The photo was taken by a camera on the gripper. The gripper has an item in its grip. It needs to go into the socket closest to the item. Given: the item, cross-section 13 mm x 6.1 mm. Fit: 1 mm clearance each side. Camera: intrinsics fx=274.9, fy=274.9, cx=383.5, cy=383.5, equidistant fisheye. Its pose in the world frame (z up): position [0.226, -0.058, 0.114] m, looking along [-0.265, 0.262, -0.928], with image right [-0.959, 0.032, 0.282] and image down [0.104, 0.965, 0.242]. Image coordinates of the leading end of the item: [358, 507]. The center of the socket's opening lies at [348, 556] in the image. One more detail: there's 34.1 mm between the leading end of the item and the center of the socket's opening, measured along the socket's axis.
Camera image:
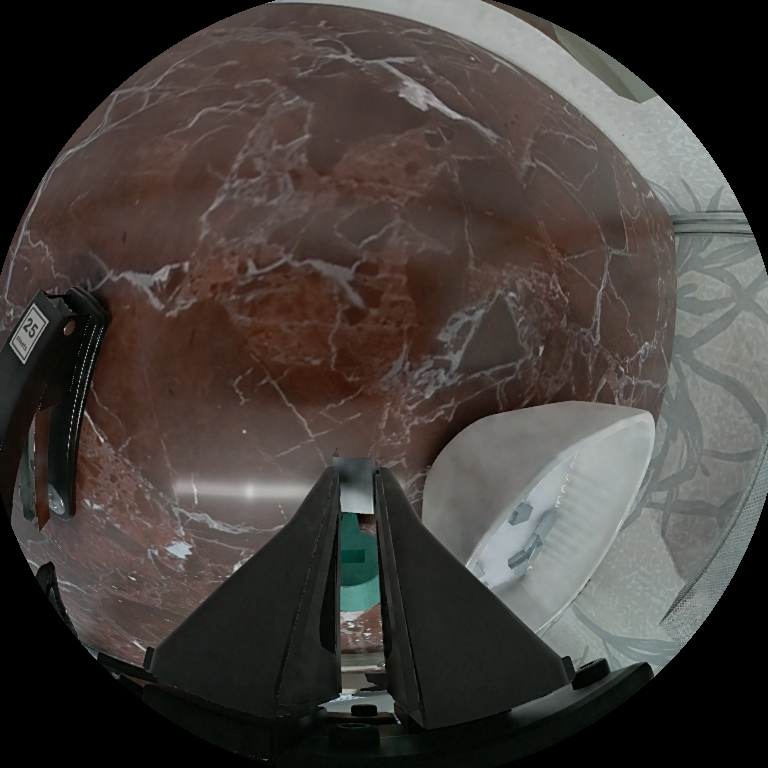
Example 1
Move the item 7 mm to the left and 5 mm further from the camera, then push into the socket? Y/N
No. Roll the item 10° anticlockwise, as seen from its back end. Then make that move, and guide it straight in.

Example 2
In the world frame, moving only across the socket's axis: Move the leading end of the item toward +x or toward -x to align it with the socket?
+x

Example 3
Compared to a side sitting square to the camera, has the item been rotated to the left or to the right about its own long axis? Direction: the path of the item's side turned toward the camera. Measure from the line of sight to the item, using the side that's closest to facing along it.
left

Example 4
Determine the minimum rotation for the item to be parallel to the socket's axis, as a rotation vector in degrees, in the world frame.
[0, 0, 1]

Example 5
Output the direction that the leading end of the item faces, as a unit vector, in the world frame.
[0.01, 1.00, -0.01]

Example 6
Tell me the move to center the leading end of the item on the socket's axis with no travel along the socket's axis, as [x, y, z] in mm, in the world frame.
[6.3, 0.0, -6.1]

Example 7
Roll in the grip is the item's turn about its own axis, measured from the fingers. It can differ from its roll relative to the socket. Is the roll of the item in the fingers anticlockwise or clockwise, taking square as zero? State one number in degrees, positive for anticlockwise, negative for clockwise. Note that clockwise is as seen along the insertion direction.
-10

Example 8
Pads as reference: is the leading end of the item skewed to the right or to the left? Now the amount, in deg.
right, 2°

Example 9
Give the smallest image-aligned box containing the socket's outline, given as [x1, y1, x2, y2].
[330, 549, 364, 563]

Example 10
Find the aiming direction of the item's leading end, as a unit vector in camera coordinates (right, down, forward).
[0.02, 0.96, 0.26]

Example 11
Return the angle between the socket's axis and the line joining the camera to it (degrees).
40°

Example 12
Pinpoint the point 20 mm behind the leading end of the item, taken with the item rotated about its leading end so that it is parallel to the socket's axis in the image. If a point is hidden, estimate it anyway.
[353, 461]

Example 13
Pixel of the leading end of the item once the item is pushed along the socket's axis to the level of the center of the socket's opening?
[364, 563]
